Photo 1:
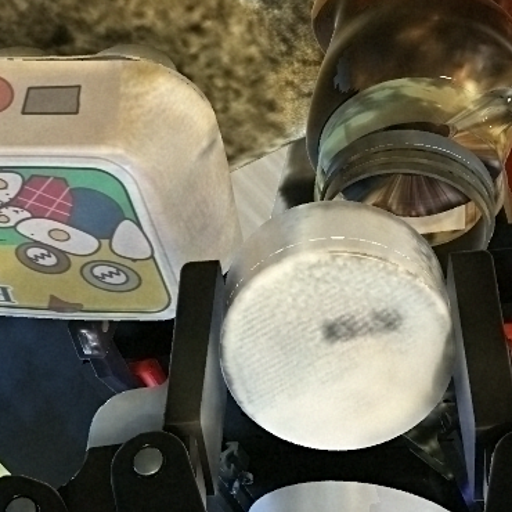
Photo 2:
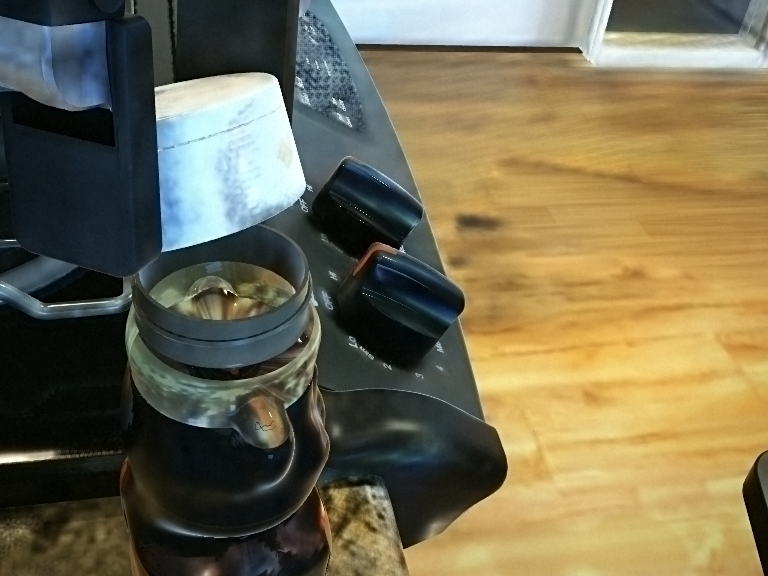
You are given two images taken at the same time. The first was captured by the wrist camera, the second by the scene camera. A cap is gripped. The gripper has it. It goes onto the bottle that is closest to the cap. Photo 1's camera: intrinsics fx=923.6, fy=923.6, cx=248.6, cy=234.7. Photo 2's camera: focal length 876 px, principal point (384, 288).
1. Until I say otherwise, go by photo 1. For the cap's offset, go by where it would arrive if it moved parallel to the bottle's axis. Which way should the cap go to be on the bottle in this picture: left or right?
right
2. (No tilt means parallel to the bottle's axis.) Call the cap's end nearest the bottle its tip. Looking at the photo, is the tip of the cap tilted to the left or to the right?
To the left.
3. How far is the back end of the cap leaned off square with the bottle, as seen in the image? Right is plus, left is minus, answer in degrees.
7°
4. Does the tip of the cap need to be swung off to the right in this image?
Yes.
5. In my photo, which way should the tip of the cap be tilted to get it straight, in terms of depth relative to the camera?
Toward the camera
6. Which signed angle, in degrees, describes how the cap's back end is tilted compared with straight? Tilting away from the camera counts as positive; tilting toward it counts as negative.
-22°
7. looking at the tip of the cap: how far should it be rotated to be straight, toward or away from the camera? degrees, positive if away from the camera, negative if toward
-22°
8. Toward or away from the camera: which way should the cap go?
Toward the camera
